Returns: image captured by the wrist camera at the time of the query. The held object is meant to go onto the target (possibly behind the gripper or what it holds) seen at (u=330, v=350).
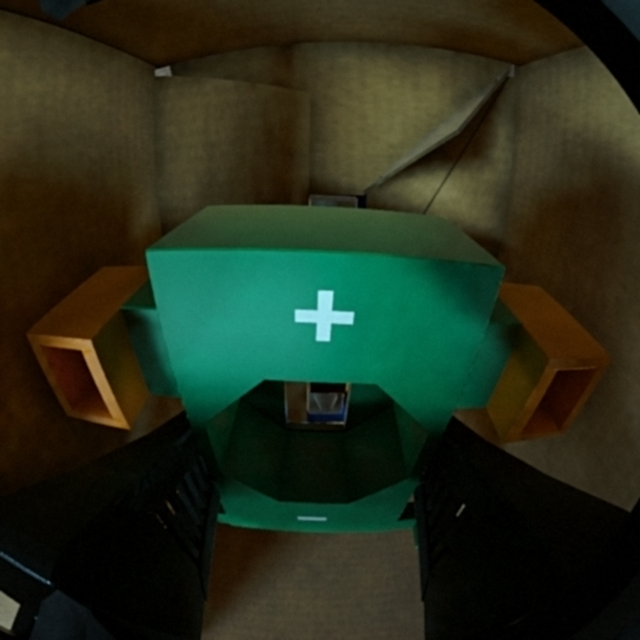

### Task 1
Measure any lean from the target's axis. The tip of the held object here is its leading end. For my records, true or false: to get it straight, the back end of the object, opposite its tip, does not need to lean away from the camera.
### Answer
True
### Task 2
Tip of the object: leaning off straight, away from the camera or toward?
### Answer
Toward
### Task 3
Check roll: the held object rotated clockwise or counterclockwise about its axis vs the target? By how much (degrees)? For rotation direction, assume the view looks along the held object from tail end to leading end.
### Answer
1° clockwise
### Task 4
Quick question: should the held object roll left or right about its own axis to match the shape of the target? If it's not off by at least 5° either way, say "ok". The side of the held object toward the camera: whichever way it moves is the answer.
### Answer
ok
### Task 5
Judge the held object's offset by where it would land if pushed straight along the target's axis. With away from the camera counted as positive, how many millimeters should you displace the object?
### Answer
3.4 mm
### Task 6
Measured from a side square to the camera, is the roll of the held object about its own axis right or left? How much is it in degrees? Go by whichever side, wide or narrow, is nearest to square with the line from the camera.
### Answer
1° right
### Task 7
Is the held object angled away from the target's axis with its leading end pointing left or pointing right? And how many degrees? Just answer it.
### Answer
1° right
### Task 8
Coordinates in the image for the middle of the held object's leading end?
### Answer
(318, 371)
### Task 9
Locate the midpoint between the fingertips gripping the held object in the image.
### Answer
(316, 417)
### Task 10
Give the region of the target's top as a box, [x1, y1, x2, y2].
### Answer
[308, 295, 355, 394]
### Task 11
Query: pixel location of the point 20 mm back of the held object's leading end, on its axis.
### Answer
(316, 420)
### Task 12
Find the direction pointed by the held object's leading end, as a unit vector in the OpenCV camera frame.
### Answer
[0.01, -0.53, 0.85]
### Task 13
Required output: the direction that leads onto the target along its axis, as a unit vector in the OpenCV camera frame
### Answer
[0.00, -0.46, 0.89]
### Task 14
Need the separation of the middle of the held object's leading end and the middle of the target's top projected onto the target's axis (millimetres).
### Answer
17.6
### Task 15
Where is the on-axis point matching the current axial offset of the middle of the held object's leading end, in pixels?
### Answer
(331, 380)
